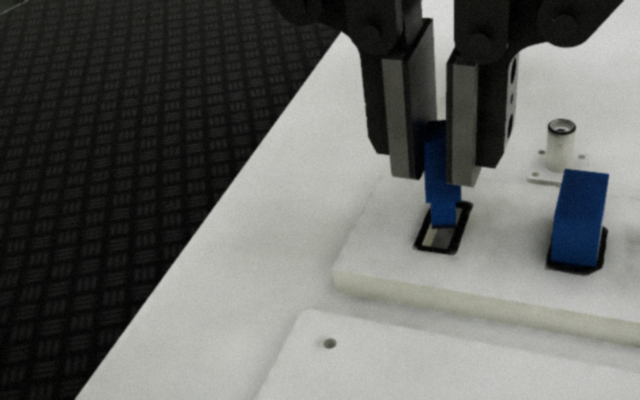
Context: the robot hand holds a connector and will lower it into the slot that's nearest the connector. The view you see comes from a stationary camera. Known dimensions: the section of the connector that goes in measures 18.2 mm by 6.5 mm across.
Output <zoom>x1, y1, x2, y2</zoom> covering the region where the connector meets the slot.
<zoom>330, 70, 520, 260</zoom>
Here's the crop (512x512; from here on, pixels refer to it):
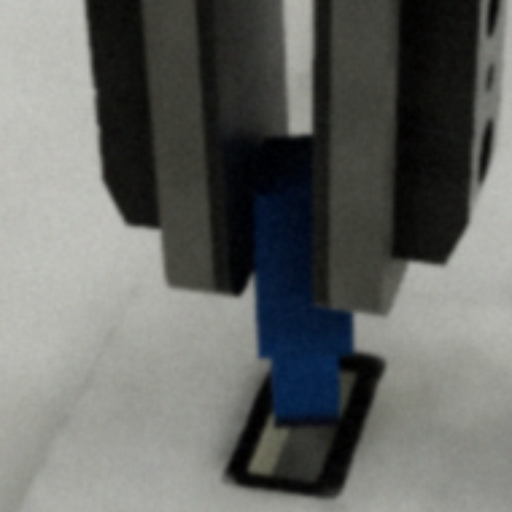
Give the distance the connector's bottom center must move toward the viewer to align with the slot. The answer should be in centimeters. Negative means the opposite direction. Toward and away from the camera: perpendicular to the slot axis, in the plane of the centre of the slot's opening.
0.1
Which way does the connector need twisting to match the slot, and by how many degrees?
Clockwise, 17°
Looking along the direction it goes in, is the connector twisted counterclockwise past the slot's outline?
Yes.
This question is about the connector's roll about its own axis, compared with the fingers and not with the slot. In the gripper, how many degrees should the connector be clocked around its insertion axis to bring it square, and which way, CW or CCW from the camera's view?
17° CW
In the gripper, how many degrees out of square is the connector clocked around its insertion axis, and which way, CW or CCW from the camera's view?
17° CCW
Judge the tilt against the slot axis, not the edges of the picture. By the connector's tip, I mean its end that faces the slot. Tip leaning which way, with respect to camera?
Away from the camera.
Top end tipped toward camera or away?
toward
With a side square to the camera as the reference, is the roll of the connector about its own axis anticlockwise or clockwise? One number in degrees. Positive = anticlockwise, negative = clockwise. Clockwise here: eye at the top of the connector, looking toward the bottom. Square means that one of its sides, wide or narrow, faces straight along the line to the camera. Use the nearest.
2
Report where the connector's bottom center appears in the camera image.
(302, 368)
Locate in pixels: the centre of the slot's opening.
(303, 418)
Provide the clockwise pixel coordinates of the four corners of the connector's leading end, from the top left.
(267, 315), (329, 312), (339, 425), (274, 428)
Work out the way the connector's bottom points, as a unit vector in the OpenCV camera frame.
[0.11, 0.77, 0.63]
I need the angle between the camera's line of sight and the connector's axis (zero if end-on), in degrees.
50
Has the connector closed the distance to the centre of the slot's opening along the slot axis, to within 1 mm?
No
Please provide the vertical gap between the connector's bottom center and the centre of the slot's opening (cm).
0.6
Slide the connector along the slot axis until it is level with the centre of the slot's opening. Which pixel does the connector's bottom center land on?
(303, 415)
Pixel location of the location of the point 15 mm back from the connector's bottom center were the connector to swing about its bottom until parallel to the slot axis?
(299, 250)
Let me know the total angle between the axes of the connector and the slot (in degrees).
2
